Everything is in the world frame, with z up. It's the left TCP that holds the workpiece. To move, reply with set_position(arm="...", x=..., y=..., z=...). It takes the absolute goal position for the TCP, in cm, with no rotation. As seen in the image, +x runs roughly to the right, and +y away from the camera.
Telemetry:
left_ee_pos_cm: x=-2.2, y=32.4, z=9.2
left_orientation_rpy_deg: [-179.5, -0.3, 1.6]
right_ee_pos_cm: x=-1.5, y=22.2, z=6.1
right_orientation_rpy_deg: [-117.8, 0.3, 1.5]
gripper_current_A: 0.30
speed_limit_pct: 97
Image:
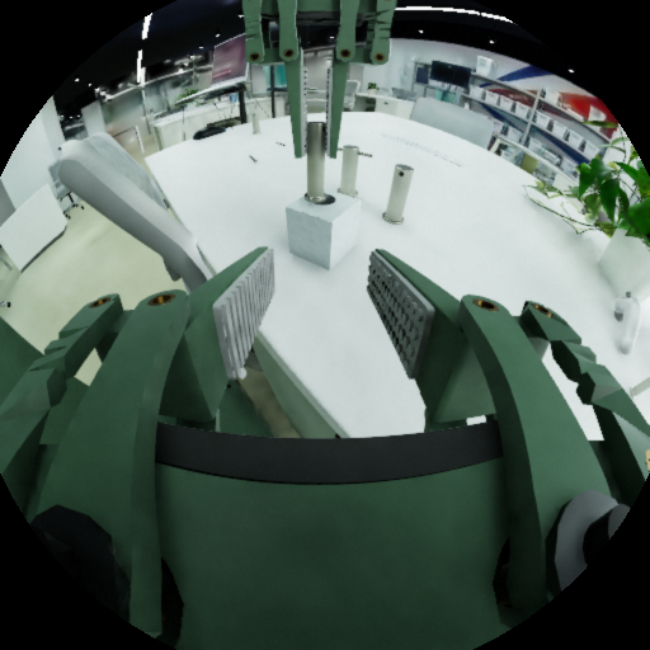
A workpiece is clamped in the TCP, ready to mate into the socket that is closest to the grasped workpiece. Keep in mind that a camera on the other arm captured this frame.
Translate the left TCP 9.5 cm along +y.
set_position(arm="left", x=-2.2, y=41.9, z=9.2)
